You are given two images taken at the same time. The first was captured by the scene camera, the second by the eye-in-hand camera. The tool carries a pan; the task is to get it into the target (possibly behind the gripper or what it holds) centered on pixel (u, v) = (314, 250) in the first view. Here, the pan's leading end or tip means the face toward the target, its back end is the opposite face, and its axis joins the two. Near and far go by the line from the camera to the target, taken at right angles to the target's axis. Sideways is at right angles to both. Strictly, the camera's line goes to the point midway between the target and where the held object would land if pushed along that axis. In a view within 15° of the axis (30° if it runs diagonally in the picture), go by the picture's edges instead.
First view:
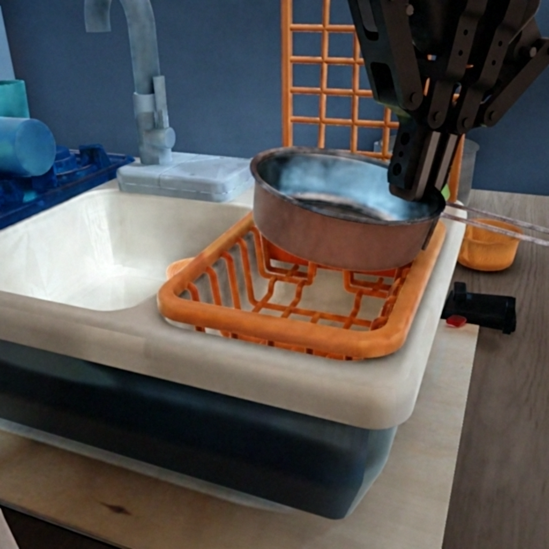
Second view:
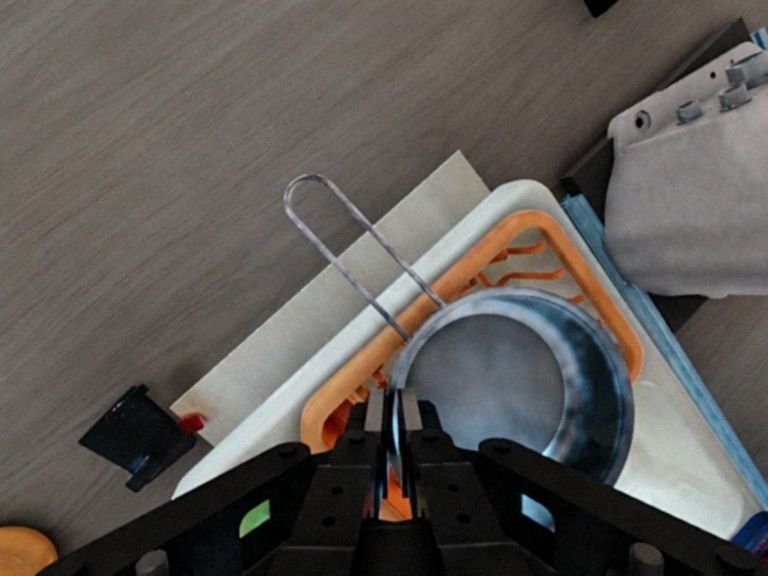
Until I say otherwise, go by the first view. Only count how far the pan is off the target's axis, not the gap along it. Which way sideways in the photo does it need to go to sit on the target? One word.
left

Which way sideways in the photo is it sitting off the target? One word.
right

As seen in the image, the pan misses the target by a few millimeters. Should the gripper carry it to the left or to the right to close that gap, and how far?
To the left, 10.6 mm

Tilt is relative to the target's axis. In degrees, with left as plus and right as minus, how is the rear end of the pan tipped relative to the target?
-10.5°

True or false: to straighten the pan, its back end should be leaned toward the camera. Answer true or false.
false

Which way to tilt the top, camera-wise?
Away from the camera.

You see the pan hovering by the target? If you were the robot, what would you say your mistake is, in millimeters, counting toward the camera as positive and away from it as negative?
-1.5 mm

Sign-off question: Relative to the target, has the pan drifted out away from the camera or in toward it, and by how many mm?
Out away from the camera, 1.5 mm

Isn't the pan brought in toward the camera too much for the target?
No
